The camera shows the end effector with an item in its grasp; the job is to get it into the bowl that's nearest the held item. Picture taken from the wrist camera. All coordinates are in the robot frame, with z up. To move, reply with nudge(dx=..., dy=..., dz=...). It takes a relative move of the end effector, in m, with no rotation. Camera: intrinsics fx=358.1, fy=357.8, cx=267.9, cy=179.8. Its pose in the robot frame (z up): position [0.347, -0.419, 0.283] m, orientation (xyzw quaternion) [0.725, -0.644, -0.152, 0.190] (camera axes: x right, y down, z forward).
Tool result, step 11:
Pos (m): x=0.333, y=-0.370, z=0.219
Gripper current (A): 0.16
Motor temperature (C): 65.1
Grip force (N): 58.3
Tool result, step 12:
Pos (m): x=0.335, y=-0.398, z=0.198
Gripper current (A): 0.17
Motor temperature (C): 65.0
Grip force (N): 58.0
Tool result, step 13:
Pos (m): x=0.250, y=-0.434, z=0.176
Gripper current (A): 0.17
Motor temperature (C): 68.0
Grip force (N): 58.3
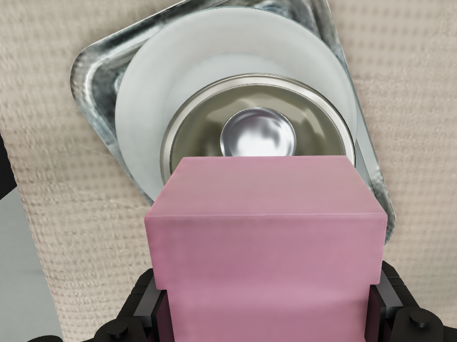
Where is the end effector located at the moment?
x=0.250, y=-0.434, z=0.176

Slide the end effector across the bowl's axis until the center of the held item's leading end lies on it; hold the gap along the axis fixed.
nudge(dx=-0.016, dy=0.002, dz=0.000)

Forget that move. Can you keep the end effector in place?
nudge(dx=0.000, dy=0.000, dz=0.000)
